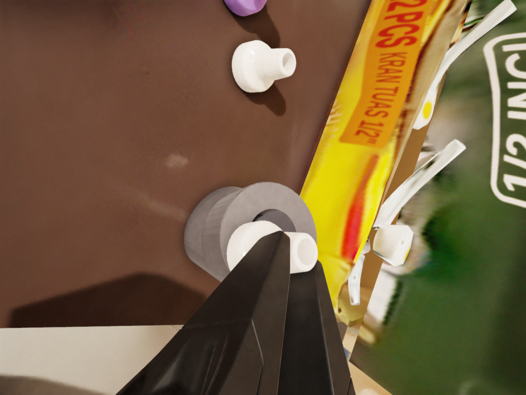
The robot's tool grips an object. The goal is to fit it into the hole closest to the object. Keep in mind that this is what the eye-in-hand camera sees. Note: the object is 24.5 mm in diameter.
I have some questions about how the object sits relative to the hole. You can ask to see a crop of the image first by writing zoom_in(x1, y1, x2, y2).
zoom_in(90, 145, 340, 395)
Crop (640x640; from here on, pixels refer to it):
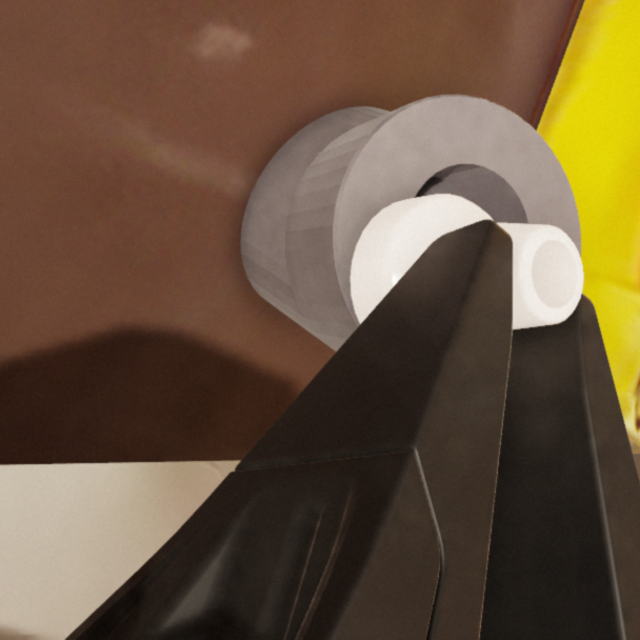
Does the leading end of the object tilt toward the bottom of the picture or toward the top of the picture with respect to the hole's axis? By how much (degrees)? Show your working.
Leading end at (415,279)
20 mm back along its center line: (507,275)
If it were straight, that would be at (488,280)
The difference has a component of 3.1 px toward the top of the picture
At about 7.76 px/mm, that's 3.1 / 7.76 = 0.4 mm
Its rear end leans asin(0.4 / 20) = 1° that way, so its leading end points toward the bottom of the picture
So: Down, 1°
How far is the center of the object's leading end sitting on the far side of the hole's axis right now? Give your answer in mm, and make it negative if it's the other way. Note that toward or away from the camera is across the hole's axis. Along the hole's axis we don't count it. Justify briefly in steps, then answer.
Leading end at (415,279), hole at (471,236)
Gap along the axis ≈ 10.2 mm
Pushed straight in, it lands at (386,279)
Its miss has a component of 85.8 px to the near side
Scale that way ≈ 5.08 px/mm
Offset = 85.8 / 5.08 = 16.9 mm
So: -16.9
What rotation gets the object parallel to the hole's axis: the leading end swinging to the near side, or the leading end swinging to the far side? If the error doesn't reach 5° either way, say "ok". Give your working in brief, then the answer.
If it were straight, the object would be seen about 28° from end-on
It's seen about 38° from end-on
Its rear end leans 38 - 28 = 10° to the far side, so its leading end points to the near side
So: Far side
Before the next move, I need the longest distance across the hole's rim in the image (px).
148 px
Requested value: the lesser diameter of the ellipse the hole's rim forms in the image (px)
123 px
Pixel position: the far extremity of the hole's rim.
(530,234)
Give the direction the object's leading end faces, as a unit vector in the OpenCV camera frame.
[-0.64, 0.17, 0.75]
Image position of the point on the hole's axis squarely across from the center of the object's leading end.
(503,233)
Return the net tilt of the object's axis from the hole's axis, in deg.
10°
